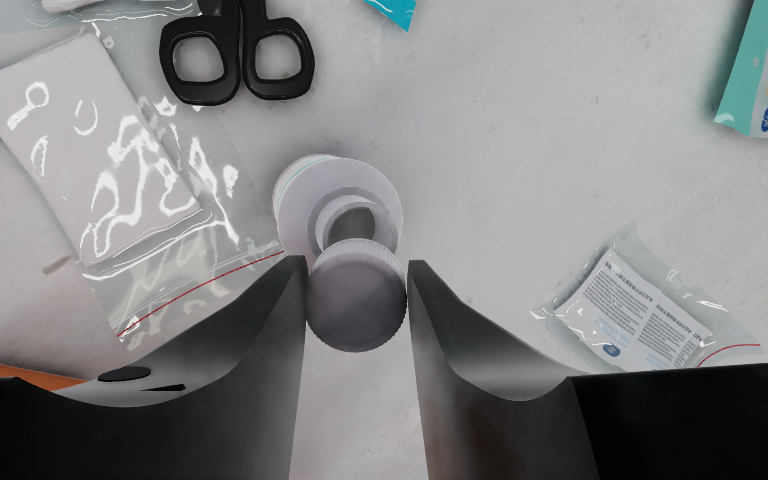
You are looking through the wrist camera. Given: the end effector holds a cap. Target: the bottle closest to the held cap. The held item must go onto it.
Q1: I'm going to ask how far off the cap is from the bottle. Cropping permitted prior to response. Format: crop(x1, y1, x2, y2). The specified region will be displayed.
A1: crop(200, 140, 490, 430)
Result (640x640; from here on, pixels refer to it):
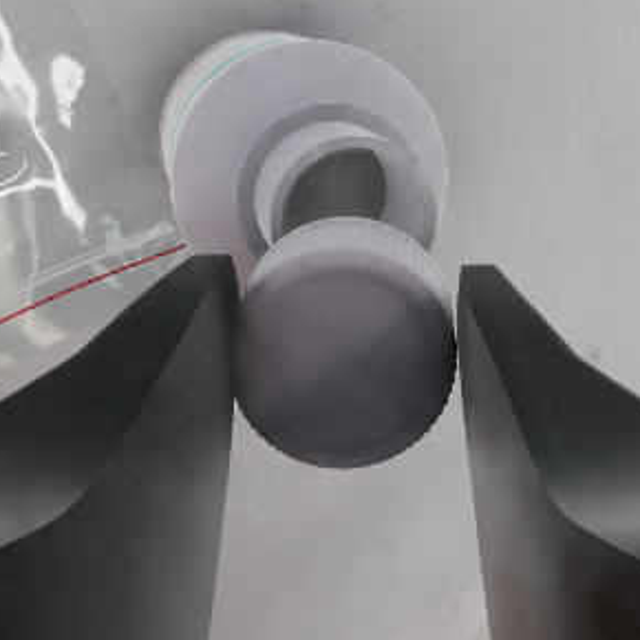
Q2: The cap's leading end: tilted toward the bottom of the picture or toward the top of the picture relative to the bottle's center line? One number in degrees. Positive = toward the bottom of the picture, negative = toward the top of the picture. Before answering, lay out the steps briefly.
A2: Leading end at [347, 320]
20 mm back along its center line: [341, 362]
If it were straight, that would be at [377, 363]
The difference has a component of 2.2 px toward the top of the picture
At about 8.21 px/mm, that's 2.2 / 8.21 = 0.3 mm
Its tail end leans asin(0.3 / 20) = 1° that way, so its leading end points toward the bottom of the picture
Answer: 1
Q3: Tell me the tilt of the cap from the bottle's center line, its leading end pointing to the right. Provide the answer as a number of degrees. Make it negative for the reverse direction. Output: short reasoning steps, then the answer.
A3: Leading end at [347, 320]
20 mm back along its center line: [341, 362]
If it were straight, that would be at [377, 363]
The difference has a component of 35.8 px to the left
At about 8.39 px/mm, that's 35.8 / 8.39 = 4.3 mm
Its tail end leans asin(4.3 / 20) = 12° that way, so its leading end points to the right
Answer: 12
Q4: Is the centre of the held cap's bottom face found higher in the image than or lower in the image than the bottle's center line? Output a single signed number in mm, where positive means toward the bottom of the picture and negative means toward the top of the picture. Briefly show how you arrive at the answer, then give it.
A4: Leading end at [347, 320], bottle at [354, 220]
Gap along the axis ≈ 3.2 mm
Pushed straight on, it lands at [342, 314]
Its miss has a component of 93.4 px toward the bottom of the picture
Scale that way ≈ 7.25 px/mm
Offset = 93.4 / 7.25 = 12.9 mm
Answer: 12.9
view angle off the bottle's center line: 15°
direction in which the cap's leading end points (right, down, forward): [-0.01, -0.17, 0.99]
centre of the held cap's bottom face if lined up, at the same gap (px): [359, 224]
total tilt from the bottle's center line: 12°
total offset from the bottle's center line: 13.0 mm
